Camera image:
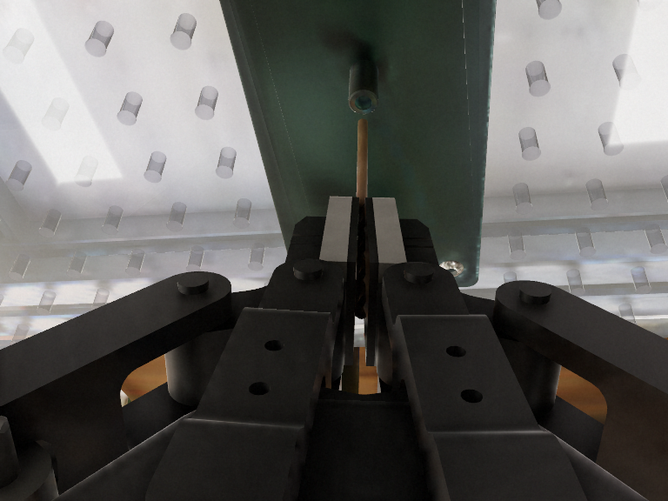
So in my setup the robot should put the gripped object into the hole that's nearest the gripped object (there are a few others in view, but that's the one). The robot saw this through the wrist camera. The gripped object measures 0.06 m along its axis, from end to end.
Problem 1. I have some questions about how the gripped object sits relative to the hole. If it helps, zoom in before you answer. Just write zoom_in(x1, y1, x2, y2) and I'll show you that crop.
zoom_in(300, 70, 450, 220)
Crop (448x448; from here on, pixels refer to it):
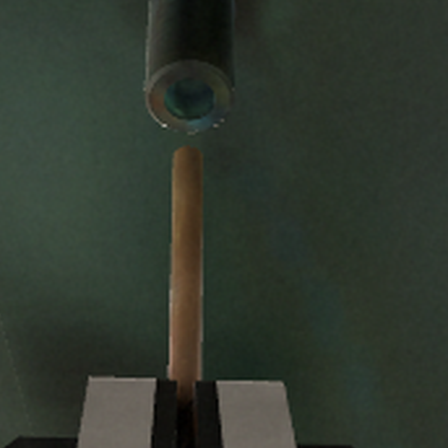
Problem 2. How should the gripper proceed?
Shift the gripped object 1.6 mm farther from the camera. Then push it straight in.
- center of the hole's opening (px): (189, 99)
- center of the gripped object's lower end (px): (188, 155)
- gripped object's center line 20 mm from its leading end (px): (185, 320)
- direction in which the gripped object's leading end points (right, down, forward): [0.04, -0.77, 0.64]
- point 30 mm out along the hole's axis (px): (183, 334)
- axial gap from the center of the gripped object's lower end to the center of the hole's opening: 9.8 mm
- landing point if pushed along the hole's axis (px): (189, 84)
